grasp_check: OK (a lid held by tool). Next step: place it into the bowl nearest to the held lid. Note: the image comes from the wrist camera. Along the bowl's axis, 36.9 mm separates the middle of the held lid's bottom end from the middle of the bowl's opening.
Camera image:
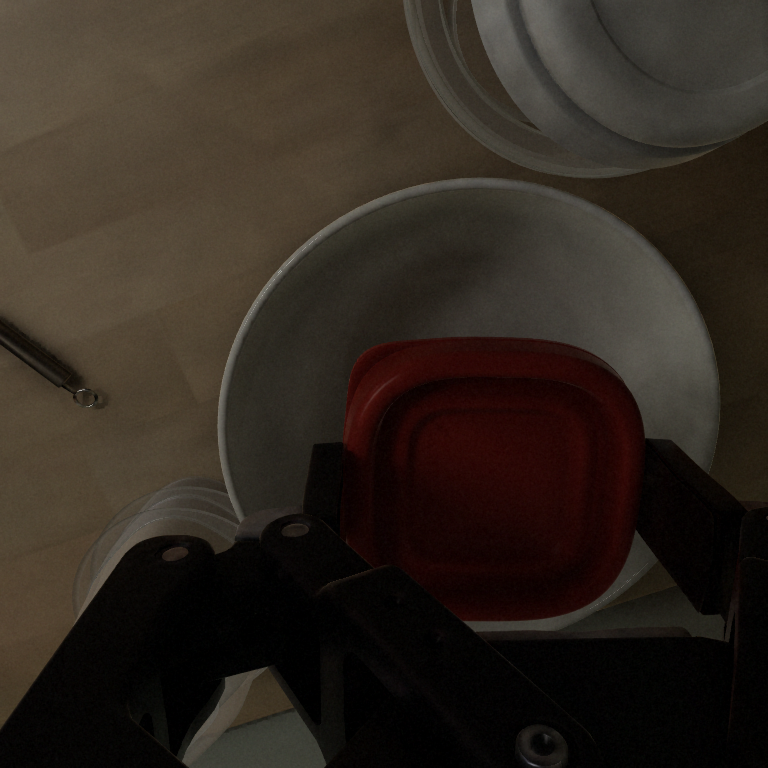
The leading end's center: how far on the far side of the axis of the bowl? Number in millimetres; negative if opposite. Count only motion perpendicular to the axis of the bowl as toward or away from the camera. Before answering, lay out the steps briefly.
Leading end at (481, 471), bowl at (469, 440)
Gap along the axis ≈ 36.9 mm
Pushed straight in, it lands at (463, 418)
Its miss has a component of 23.2 px toward the camera
Scale that way ≈ 3.25 px/mm
Offset = 23.2 / 3.25 = 7.1 mm
Answer: -7.1
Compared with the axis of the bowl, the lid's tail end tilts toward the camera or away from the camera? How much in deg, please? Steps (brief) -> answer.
Leading end at (481, 471)
10 mm back along its center line: (489, 490)
If it were straight, that would be at (488, 489)
The difference has a component of 0.9 px away from the camera
At about 4.07 px/mm, that's 0.9 / 4.07 = 0.2 mm
Its tail end leans asin(0.2 / 10) = 1° that way, so its leading end points toward the camera
Answer: Away, 1°
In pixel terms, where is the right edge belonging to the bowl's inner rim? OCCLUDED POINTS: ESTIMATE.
(708, 360)
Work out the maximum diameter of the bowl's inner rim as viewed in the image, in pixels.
486 px
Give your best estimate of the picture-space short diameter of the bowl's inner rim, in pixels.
448 px
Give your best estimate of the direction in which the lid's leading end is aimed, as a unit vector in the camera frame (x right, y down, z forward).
[-0.03, -0.31, 0.95]
